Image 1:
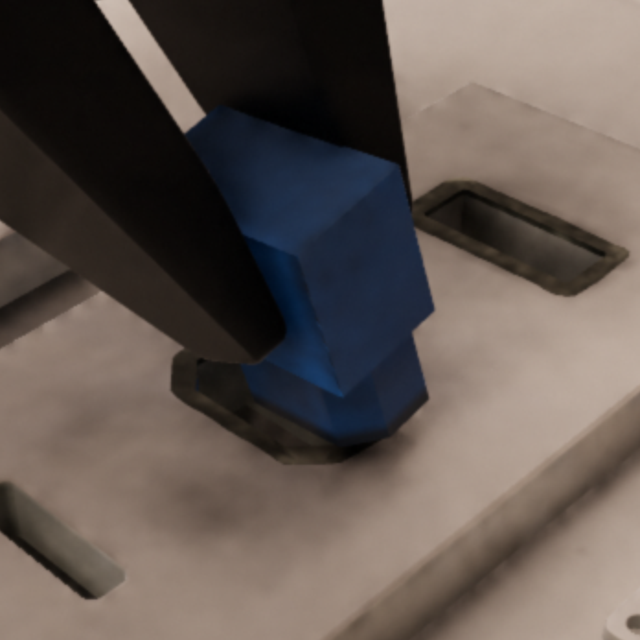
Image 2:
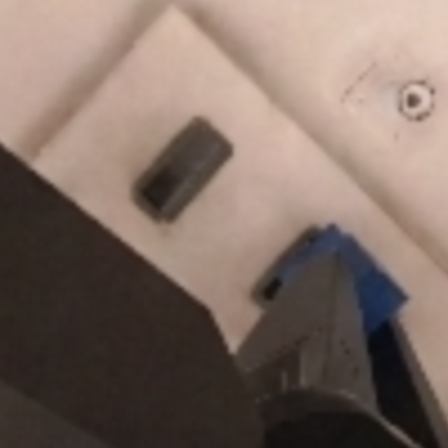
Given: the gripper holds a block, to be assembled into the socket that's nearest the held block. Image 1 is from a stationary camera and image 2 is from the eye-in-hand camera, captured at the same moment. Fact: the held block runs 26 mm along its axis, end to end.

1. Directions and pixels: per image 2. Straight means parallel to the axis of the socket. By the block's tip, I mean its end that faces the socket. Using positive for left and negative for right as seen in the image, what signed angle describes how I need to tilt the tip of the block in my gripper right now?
-4.5°
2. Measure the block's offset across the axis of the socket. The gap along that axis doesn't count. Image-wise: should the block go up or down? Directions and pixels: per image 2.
Down
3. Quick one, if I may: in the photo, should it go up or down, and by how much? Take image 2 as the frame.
Down, 5 mm
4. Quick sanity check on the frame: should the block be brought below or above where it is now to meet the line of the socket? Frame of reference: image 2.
Below
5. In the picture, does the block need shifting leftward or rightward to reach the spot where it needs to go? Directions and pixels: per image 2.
It needs shifting leftward.
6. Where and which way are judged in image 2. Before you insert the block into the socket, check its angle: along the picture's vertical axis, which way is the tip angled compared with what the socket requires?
Up
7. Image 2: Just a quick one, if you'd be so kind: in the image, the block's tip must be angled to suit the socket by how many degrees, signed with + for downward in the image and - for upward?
+14.2°
